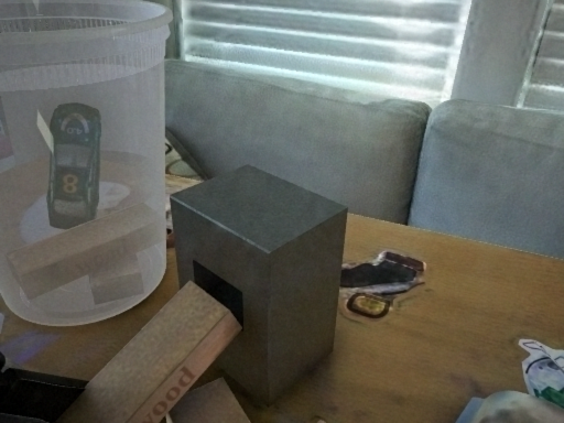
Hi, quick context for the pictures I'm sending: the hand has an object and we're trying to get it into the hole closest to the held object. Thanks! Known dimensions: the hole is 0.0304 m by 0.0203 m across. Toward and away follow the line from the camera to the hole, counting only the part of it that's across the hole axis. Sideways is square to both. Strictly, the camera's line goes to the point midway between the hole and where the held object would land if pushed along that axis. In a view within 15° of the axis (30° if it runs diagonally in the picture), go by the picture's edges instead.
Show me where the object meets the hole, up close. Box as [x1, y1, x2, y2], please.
[60, 163, 320, 423]
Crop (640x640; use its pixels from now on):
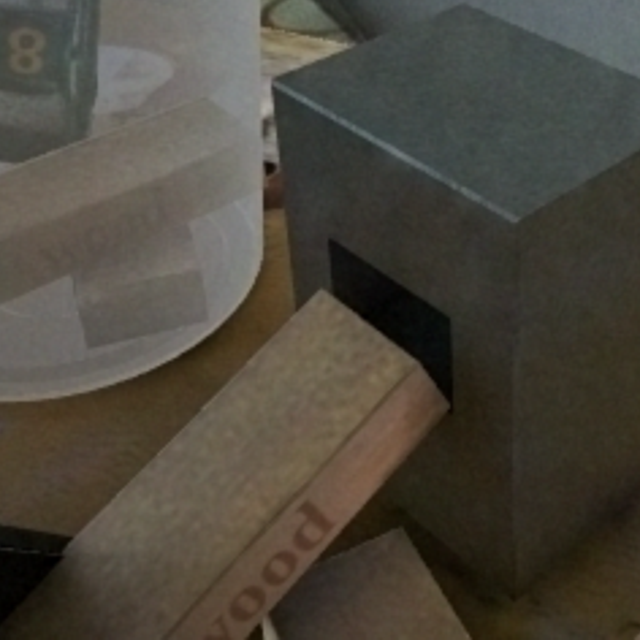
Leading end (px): (386, 345)
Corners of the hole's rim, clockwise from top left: (327, 235), (451, 318), (453, 416), (335, 329)
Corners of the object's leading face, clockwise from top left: (321, 285), (419, 361), (453, 407), (357, 331)
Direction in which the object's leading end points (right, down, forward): [0.65, -0.68, 0.35]
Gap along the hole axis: 4.7 mm
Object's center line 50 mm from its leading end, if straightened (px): (91, 527)
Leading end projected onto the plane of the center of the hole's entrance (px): (408, 332)
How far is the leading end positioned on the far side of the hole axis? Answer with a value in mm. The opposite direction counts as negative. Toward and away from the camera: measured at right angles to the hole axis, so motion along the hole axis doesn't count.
-4.3
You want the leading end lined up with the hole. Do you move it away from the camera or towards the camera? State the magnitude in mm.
Away, 4.3 mm
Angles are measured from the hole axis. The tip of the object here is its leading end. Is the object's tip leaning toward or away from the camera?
It's leaning toward the camera.
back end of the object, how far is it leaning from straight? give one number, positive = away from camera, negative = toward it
+20°
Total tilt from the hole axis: 25°
